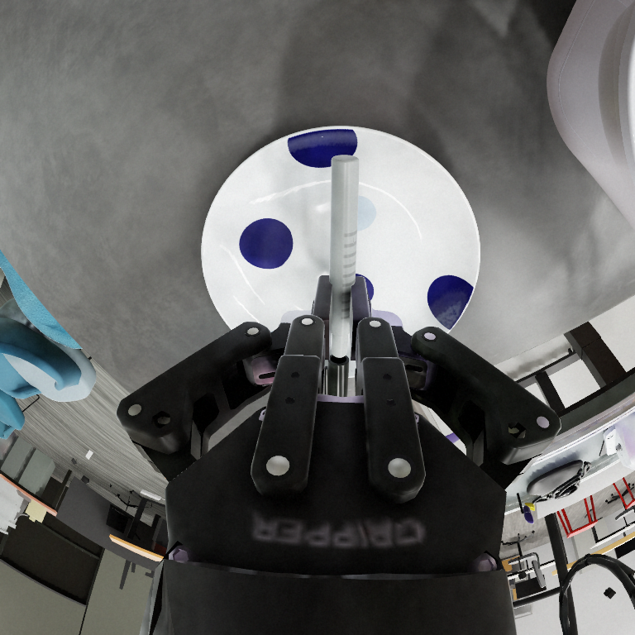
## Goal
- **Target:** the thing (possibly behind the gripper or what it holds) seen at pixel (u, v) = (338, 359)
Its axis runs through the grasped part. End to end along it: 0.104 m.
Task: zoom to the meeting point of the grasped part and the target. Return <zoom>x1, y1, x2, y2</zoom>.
<zoom>280, 290, 380, 390</zoom>
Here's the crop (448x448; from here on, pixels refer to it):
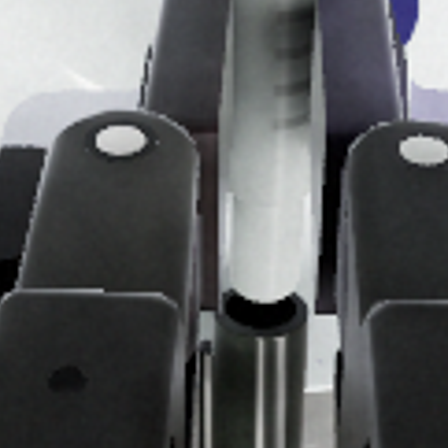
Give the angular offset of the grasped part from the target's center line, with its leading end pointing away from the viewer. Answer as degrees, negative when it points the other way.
16
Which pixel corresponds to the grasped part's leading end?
(264, 275)
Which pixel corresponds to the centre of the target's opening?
(260, 308)
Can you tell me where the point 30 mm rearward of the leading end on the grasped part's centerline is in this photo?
(272, 93)
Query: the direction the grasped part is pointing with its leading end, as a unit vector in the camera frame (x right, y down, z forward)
[0.02, 0.73, 0.68]
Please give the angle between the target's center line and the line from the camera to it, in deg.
56°
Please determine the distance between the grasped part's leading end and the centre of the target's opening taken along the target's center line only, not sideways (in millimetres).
5 mm
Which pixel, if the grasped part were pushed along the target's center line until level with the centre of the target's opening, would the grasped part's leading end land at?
(262, 308)
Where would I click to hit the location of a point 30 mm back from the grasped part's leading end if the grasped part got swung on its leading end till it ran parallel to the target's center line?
(272, 52)
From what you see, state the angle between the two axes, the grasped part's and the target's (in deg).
16°
